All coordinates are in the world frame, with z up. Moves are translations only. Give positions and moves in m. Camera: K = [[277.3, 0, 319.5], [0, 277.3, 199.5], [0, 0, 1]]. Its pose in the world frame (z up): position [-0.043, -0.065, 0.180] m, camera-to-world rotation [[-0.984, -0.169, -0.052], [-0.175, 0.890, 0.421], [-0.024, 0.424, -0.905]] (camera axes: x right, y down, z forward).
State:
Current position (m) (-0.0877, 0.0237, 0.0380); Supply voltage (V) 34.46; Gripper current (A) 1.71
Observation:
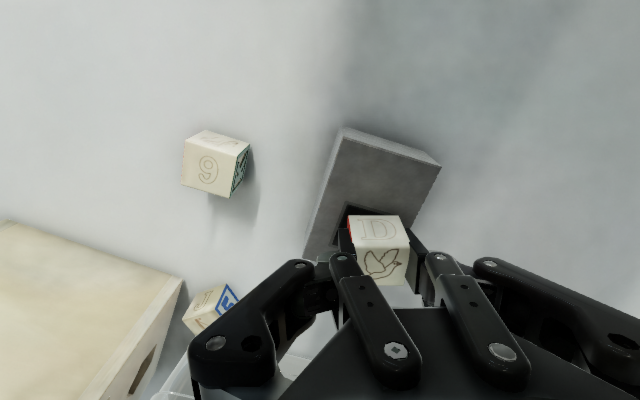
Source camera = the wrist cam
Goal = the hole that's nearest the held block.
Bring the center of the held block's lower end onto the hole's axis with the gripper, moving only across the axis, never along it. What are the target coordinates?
(-0.0828, 0.0238, 0.0380)

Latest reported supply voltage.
34.46 V
